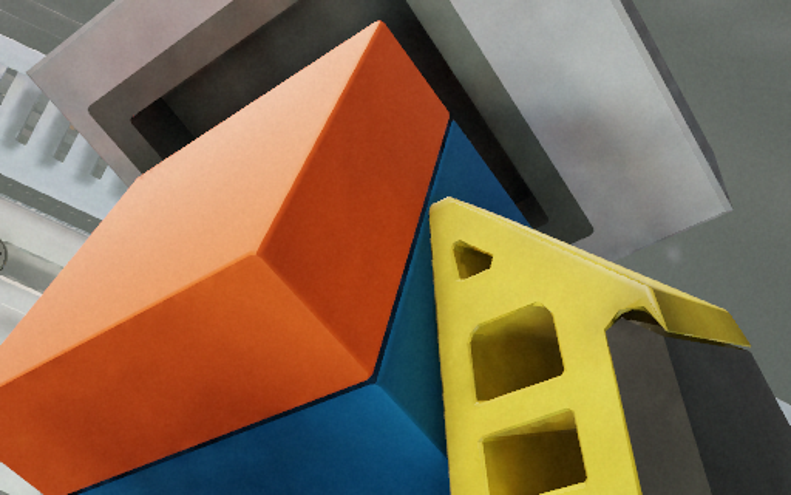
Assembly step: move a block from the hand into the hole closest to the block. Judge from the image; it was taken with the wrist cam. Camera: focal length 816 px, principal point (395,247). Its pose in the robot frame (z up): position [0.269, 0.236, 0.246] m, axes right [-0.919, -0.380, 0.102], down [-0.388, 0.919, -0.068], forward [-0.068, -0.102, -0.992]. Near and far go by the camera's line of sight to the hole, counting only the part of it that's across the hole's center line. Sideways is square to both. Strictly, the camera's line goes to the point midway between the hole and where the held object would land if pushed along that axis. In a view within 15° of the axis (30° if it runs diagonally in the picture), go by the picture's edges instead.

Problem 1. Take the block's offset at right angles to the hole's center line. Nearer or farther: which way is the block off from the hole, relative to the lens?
Farther
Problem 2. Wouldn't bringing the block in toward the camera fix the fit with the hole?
Yes
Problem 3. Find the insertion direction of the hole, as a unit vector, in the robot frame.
[0.00, -0.65, -0.76]
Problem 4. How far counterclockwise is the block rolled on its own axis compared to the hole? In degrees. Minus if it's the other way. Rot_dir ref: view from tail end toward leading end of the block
0.8
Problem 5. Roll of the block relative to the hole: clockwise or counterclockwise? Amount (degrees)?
Counterclockwise, 0.8°
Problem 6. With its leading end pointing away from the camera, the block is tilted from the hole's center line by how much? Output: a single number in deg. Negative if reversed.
-4.6
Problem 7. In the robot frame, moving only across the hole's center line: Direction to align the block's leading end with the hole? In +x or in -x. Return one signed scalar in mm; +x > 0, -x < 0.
6.5
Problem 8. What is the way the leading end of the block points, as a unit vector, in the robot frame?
[0.00, -0.71, -0.71]
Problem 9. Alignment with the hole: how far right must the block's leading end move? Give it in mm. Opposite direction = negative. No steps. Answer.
-6.6
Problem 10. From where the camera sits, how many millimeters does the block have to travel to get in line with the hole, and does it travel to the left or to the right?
6.6 mm, to the left
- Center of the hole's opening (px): (337,170)
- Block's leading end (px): (351,228)
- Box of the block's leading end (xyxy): [136, 16, 573, 378]
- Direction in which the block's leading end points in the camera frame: [0.19, -0.60, 0.77]
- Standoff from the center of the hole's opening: 12.0 mm
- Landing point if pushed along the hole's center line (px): (364,195)
